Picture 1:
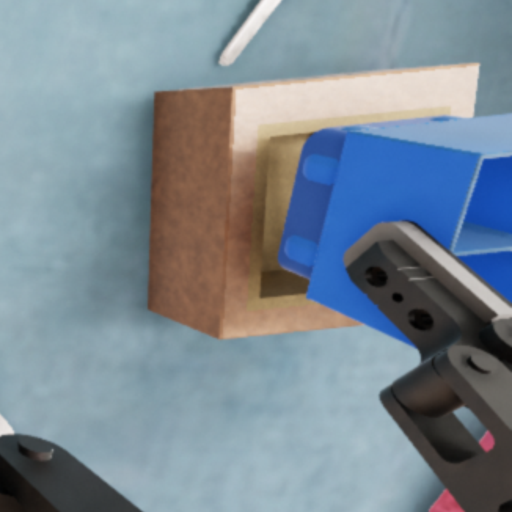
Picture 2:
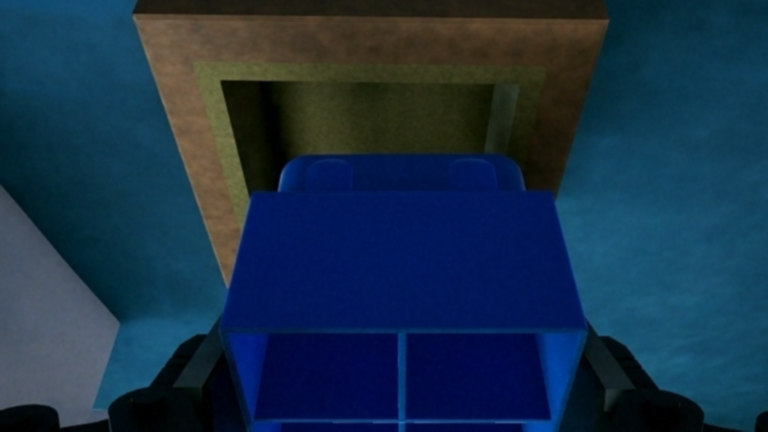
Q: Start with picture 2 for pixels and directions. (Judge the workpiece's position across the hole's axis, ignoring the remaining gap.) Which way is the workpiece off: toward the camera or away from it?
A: Away from the camera, 8.7 mm.

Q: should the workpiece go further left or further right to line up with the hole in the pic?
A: further left

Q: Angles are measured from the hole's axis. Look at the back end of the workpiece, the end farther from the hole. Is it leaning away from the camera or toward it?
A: Toward it

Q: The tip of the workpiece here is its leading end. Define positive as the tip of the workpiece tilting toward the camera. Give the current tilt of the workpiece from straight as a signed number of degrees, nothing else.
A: -9
